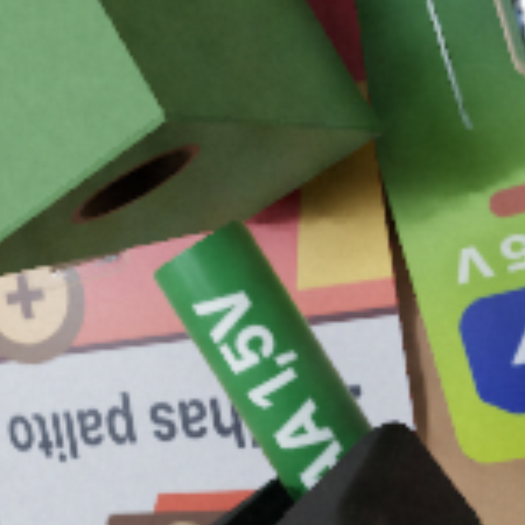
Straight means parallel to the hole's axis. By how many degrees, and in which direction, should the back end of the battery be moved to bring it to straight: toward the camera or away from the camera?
5°, toward the camera
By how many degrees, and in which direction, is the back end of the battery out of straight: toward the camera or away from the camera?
5°, away from the camera
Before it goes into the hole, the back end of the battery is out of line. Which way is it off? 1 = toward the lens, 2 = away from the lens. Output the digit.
2
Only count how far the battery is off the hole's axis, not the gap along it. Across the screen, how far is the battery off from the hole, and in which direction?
2.1 mm to the right
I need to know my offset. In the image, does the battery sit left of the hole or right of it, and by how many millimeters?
Right of it, 2.1 mm
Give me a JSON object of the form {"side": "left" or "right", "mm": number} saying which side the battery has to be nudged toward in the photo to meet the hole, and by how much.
{"side": "left", "mm": 2.1}
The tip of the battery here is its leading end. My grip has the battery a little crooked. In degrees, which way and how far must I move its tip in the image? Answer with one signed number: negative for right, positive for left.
-2°
